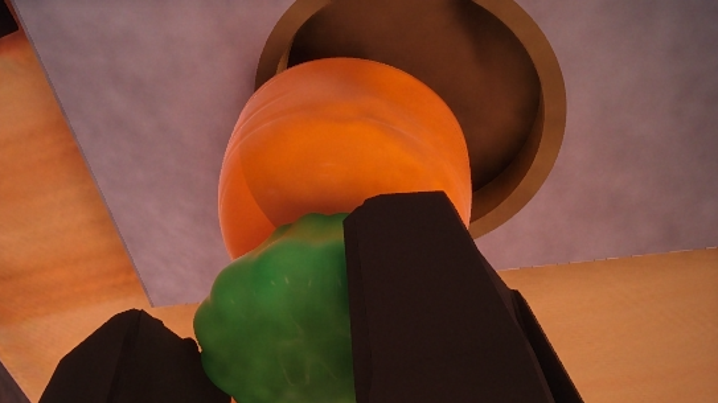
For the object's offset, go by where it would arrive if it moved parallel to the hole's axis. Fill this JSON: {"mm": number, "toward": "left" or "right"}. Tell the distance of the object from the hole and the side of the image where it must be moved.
{"mm": 6.3, "toward": "right"}

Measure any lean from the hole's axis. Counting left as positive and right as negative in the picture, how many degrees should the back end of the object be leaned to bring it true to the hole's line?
5.1°

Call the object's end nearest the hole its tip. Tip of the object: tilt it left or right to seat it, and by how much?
Right by 5.1°

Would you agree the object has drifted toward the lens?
No

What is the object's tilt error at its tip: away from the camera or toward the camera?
The tip is off by 3.8° toward the camera.

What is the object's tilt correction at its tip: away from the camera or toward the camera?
The tip needs 3.8° away from the camera.
